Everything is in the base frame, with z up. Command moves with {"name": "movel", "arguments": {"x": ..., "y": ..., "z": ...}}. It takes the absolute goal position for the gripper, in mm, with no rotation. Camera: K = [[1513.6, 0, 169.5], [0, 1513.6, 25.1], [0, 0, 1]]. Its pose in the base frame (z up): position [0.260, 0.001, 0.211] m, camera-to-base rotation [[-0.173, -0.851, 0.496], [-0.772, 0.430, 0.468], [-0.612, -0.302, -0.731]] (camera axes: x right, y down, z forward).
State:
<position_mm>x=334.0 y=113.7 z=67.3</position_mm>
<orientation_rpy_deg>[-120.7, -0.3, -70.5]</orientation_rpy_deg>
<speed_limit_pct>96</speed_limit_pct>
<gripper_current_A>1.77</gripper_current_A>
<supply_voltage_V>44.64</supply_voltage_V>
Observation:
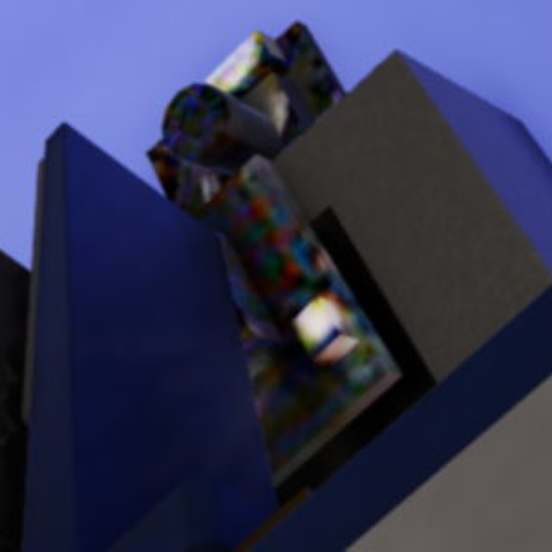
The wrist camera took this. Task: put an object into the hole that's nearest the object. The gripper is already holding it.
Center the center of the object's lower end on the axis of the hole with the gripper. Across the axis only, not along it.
{"name": "movel", "arguments": {"x": 323.0, "y": 108.6, "z": 67.3}}
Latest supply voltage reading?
44.64 V
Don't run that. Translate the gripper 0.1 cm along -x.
{"name": "movel", "arguments": {"x": 333.0, "y": 113.7, "z": 67.3}}
